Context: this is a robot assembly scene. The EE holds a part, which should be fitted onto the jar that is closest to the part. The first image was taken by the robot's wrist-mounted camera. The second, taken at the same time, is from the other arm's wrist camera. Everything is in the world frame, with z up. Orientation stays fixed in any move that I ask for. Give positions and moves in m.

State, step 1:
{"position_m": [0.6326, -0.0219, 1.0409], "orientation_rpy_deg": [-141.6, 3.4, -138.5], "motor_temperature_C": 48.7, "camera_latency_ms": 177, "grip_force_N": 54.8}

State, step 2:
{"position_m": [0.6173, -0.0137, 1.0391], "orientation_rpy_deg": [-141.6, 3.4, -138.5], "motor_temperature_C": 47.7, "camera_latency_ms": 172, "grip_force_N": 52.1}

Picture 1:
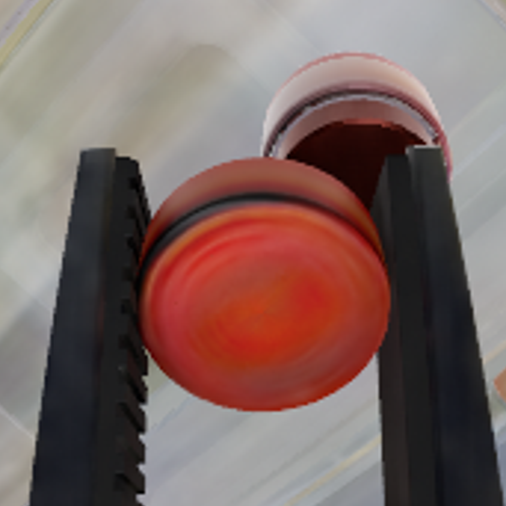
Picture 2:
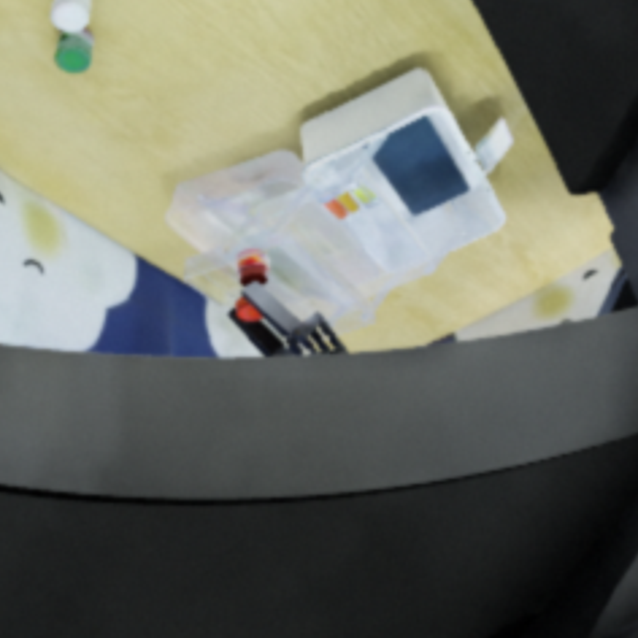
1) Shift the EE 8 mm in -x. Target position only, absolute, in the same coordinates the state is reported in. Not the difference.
[0.6093, -0.0137, 1.0391]
